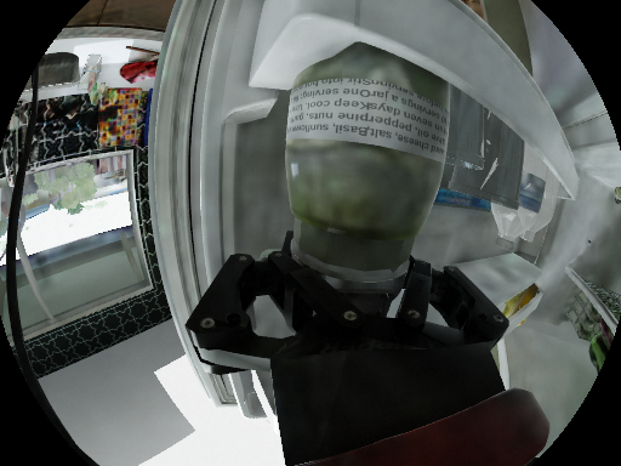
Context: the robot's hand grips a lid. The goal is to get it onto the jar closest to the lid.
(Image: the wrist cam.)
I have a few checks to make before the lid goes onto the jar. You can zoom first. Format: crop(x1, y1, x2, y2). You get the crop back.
crop(300, 140, 490, 330)
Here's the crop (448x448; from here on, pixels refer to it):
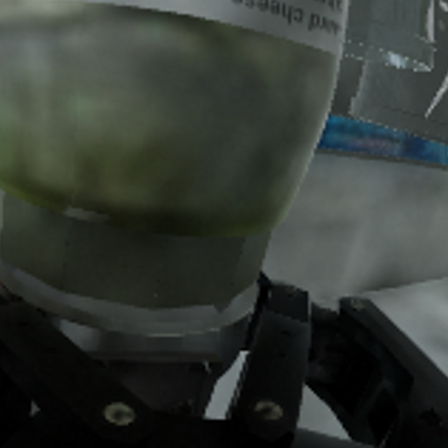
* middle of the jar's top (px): [123, 240]
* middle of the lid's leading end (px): [122, 253]
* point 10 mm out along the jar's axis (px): [116, 276]
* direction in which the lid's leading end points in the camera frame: [0.10, -0.92, -0.37]
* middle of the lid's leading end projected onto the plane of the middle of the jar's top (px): [126, 231]
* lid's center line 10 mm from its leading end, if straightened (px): [115, 287]
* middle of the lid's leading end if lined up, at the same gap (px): [119, 263]

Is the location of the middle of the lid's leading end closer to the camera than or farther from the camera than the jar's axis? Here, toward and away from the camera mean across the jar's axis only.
farther

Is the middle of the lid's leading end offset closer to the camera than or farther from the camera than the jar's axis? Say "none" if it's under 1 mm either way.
farther

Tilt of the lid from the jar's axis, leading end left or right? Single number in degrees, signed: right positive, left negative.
0
